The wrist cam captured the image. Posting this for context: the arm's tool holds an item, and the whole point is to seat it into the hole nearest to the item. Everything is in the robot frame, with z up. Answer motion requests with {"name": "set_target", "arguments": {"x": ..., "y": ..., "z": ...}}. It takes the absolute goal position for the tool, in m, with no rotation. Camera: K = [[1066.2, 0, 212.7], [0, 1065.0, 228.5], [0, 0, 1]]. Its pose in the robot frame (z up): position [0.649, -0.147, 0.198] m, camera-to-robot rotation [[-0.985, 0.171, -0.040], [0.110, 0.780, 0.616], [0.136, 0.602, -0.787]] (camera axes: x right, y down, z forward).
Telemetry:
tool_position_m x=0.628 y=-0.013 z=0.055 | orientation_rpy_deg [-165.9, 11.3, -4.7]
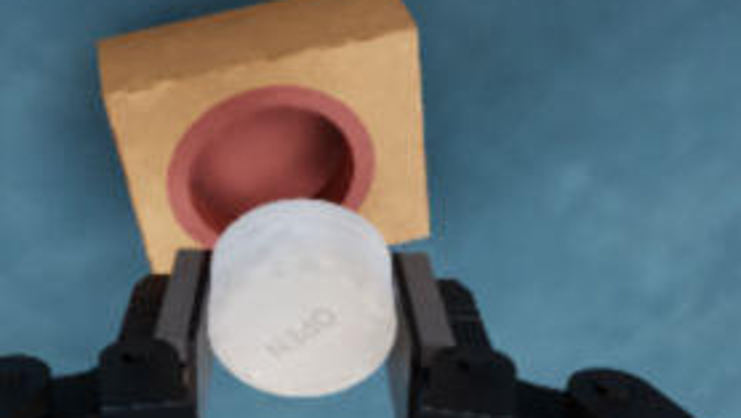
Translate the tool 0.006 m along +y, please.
{"name": "set_target", "arguments": {"x": 0.628, "y": -0.007, "z": 0.055}}
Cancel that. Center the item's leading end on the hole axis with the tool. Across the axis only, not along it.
{"name": "set_target", "arguments": {"x": 0.628, "y": -0.016, "z": 0.055}}
